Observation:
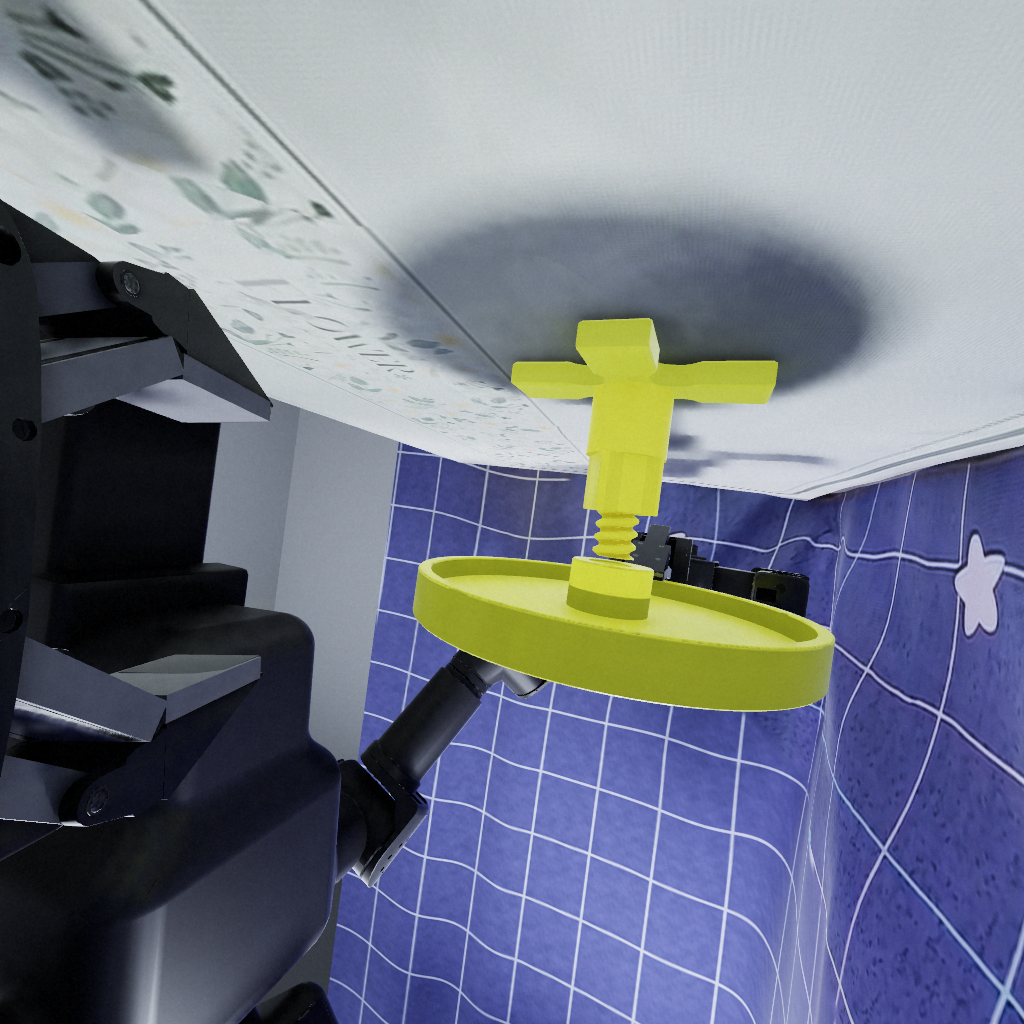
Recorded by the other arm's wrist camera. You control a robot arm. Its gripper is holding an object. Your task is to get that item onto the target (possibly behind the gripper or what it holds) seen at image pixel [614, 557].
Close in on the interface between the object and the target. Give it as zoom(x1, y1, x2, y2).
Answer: zoom(550, 510, 670, 630)
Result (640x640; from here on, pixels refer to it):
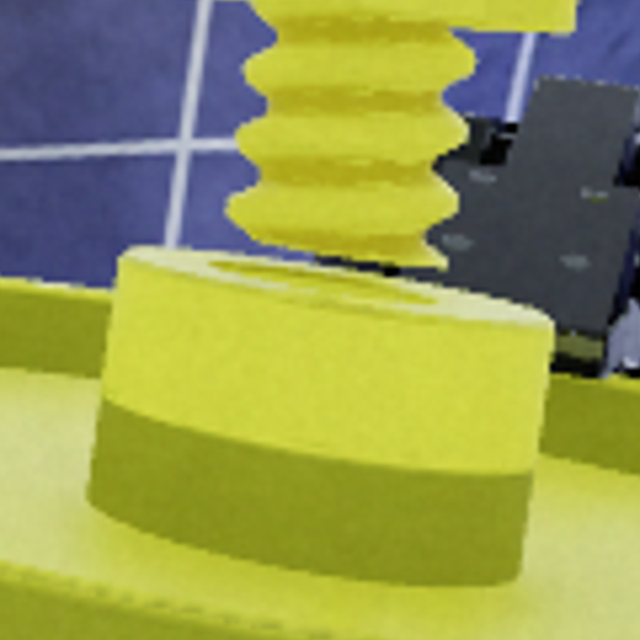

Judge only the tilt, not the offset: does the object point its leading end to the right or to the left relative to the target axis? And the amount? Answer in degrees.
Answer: 0.9 degrees right

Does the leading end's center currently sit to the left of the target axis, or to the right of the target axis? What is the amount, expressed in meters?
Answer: 0.0005 m left
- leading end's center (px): [334, 283]
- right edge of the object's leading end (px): [555, 318]
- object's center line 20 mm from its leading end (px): [305, 489]
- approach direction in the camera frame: [0.13, -0.99, 0.00]
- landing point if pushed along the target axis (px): [338, 254]
